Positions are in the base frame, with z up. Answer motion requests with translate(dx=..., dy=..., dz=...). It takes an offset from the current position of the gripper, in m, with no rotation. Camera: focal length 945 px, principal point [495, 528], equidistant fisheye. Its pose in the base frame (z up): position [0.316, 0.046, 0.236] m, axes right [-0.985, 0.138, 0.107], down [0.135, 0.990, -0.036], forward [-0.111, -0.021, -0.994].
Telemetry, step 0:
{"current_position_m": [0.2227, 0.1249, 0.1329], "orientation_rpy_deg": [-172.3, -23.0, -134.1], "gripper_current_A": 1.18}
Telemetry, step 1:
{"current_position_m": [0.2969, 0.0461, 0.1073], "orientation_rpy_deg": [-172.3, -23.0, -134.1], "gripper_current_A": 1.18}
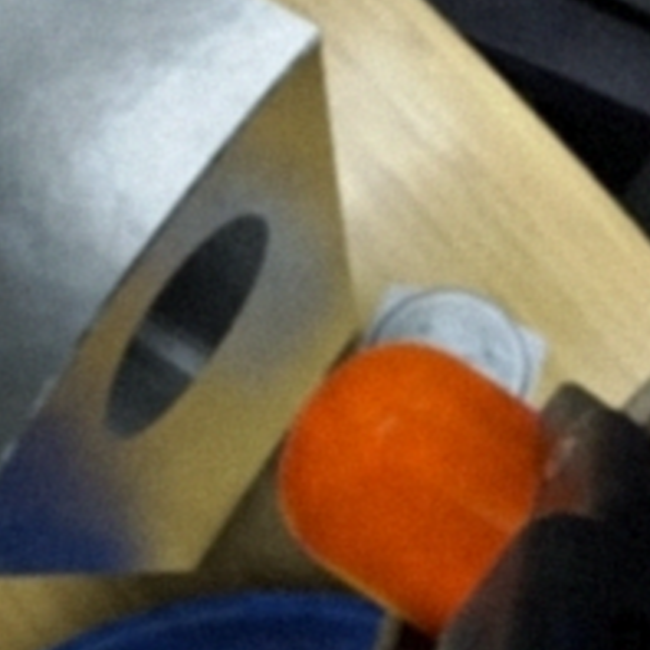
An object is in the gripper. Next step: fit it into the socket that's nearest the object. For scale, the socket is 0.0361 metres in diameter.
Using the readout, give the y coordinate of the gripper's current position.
0.0461
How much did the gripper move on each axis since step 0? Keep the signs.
[0.0742, -0.0788, -0.0256]
